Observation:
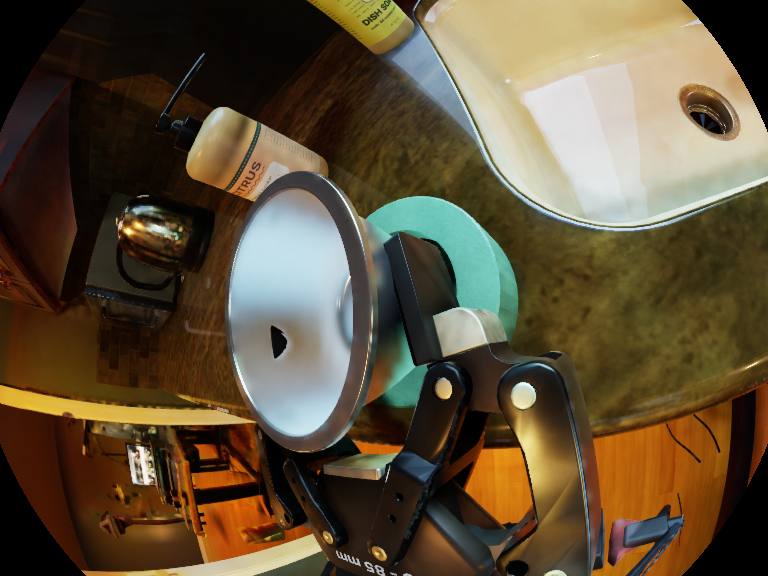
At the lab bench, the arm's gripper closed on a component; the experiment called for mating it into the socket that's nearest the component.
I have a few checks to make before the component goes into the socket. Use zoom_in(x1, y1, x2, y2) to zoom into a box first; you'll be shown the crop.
zoom_in(210, 110, 550, 450)
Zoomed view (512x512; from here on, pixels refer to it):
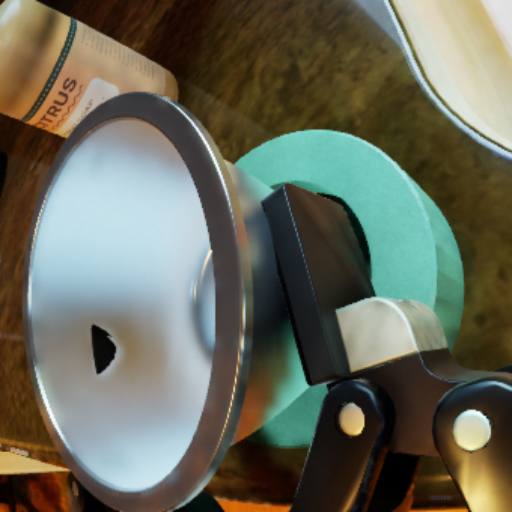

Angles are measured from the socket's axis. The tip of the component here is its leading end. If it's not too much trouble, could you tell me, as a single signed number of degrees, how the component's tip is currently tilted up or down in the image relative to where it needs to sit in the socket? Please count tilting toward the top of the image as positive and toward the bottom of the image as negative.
+8°

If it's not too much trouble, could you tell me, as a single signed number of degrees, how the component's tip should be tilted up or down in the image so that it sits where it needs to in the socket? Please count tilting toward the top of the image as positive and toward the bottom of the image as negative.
-8°

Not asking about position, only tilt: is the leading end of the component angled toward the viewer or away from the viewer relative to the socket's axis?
Away

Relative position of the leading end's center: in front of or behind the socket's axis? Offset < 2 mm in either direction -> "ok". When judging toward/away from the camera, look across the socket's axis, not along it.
ok

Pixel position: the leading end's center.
(261, 302)

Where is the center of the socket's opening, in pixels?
(274, 281)

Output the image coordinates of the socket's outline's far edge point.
(206, 267)

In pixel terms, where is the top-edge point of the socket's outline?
(297, 180)

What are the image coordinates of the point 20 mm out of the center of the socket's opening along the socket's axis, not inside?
(231, 270)

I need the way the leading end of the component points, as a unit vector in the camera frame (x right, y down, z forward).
[0.64, 0.05, 0.77]

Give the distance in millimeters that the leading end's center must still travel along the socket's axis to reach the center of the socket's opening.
5.9 mm

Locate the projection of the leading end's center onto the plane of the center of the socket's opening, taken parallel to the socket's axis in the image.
(273, 304)
